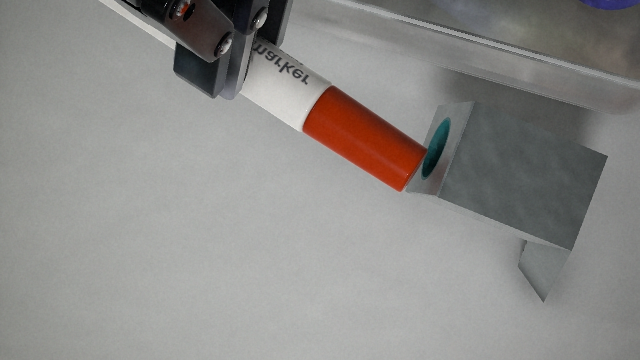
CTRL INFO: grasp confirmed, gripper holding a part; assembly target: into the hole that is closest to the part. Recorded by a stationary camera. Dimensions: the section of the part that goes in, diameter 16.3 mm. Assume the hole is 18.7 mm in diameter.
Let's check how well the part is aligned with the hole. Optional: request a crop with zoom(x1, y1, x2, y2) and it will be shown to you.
zoom(260, 10, 530, 280)
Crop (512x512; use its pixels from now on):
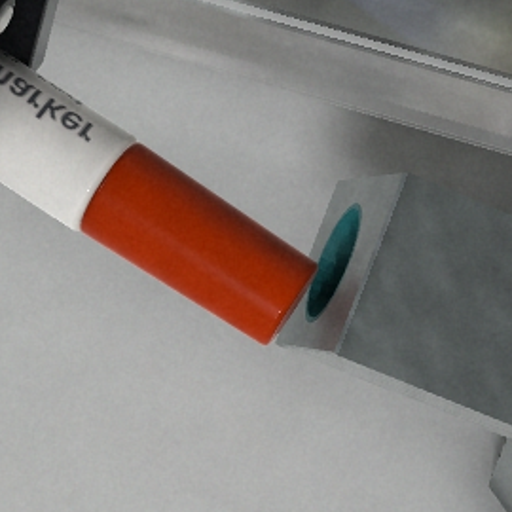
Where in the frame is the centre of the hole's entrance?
(333, 262)
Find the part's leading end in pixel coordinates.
(293, 306)
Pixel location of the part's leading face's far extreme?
(295, 309)
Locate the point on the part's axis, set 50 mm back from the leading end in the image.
(29, 134)
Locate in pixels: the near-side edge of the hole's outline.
(346, 267)
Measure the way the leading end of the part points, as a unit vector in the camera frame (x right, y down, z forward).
[0.83, 0.55, -0.12]
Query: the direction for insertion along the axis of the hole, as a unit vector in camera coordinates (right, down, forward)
[0.92, 0.36, 0.16]
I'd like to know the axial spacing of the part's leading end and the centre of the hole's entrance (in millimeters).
5.3 mm
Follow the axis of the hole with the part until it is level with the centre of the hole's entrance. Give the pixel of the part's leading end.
(324, 319)
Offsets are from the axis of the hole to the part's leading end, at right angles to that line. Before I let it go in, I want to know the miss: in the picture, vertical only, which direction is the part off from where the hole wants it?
Down
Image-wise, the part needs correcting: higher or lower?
Higher
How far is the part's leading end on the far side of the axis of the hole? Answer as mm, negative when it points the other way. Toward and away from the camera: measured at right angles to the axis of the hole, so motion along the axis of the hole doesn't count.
-8.9
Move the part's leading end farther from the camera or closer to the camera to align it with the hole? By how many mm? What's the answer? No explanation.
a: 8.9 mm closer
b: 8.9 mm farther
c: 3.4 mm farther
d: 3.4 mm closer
b
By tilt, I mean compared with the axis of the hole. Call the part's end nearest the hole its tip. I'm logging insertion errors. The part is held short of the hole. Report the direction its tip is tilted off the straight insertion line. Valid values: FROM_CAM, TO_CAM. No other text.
TO_CAM
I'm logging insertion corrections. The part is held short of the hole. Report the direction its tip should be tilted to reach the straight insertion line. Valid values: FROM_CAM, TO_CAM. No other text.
FROM_CAM
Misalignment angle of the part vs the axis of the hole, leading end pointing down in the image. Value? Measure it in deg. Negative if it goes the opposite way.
10.9
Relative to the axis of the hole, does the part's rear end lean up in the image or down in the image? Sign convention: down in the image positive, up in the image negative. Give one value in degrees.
-10.9
